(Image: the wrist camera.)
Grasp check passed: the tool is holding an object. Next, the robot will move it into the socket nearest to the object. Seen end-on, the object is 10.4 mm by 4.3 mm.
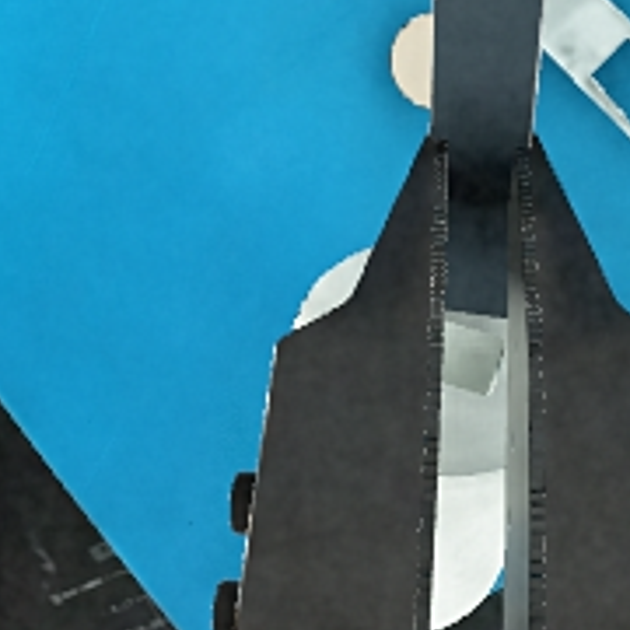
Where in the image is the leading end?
(469, 301)

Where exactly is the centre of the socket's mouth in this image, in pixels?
(439, 350)

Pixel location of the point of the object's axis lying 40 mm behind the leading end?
(485, 42)

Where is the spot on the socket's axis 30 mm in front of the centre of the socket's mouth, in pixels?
(484, 177)

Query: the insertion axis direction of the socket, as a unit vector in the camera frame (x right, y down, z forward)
[-0.07, 0.63, 0.78]

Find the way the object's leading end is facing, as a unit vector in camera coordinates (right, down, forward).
[0.06, 0.61, 0.79]

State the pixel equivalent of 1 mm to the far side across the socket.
6.7

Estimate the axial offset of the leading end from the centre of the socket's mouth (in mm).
6 mm

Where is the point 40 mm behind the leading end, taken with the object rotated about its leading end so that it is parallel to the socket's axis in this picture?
(539, 39)

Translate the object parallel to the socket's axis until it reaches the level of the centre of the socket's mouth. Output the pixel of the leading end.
(460, 331)

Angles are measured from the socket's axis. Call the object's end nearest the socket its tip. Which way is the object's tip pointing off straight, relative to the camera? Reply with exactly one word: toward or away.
away

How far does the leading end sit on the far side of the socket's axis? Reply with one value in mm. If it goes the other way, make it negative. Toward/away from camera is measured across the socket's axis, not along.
4

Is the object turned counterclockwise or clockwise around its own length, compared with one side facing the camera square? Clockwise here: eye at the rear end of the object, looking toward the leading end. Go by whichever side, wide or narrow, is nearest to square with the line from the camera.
Clockwise

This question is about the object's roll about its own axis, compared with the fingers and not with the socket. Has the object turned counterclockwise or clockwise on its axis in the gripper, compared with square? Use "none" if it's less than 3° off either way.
Clockwise

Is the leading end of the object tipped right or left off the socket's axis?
Right
